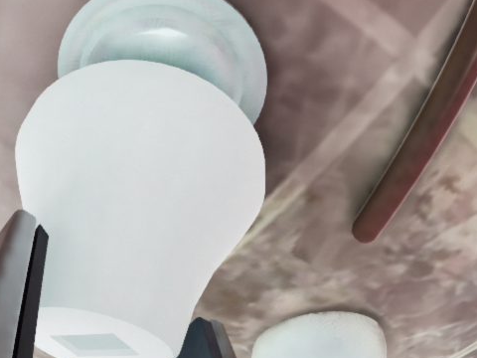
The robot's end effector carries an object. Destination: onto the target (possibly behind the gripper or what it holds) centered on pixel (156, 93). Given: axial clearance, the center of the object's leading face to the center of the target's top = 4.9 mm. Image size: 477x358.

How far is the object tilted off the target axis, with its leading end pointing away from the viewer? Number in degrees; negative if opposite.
-6
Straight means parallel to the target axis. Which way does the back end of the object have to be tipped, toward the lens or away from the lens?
Toward the lens
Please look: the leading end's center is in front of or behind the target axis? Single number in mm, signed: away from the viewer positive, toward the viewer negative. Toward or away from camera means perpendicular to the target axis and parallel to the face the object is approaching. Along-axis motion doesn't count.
16
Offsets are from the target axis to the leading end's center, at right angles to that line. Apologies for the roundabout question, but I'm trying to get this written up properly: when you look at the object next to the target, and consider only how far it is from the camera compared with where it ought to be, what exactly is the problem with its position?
It's too far from the camera
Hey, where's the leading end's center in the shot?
x=141, y=162
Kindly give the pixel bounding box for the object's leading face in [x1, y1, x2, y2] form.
[28, 57, 263, 236]
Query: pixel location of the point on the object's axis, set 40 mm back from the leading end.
x=102, y=312
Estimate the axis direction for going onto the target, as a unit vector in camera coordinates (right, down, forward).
[0.18, -0.59, 0.79]
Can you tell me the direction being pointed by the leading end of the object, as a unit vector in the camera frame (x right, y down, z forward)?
[0.19, -0.66, 0.73]
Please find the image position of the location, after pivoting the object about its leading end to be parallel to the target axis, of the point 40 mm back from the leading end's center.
x=102, y=301
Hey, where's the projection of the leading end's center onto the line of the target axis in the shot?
x=153, y=104
